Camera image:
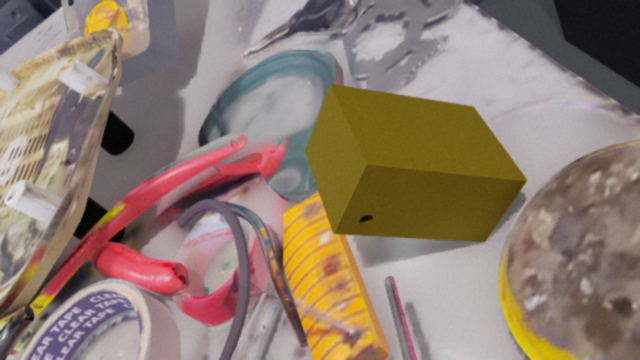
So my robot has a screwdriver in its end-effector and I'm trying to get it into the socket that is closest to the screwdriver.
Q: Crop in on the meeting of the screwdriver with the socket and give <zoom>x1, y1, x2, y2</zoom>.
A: <zoom>290, 190, 460, 360</zoom>
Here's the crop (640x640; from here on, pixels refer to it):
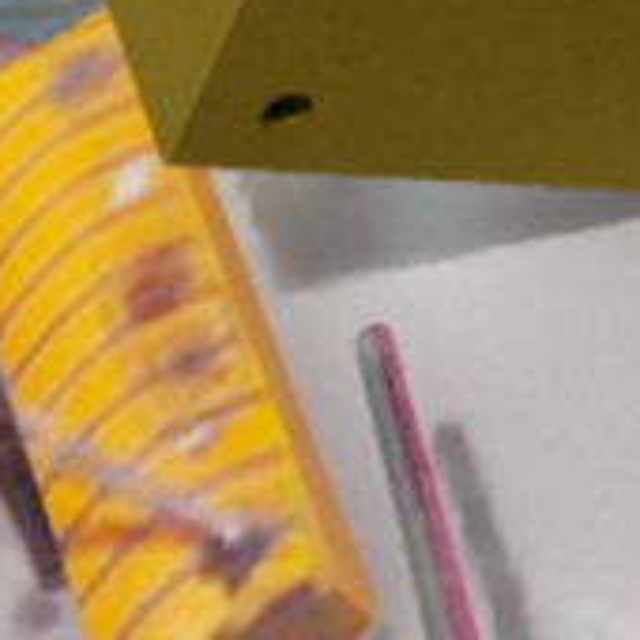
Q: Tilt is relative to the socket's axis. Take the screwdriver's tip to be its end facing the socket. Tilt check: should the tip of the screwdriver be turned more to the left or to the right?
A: left
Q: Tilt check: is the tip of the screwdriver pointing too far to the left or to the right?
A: right
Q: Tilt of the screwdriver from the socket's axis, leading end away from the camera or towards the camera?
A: away
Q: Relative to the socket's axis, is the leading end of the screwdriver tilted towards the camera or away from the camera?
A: away
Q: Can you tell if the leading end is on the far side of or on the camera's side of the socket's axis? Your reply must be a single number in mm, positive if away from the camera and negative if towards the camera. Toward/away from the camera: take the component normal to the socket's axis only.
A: 8.0
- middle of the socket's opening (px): (287, 112)
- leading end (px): (372, 339)
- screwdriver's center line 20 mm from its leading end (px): (416, 483)
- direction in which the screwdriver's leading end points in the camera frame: [-0.09, -0.47, 0.88]
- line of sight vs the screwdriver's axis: 39.3°
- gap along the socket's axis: 22.6 mm
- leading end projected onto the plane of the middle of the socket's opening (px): (300, 163)
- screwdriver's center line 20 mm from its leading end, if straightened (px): (445, 518)
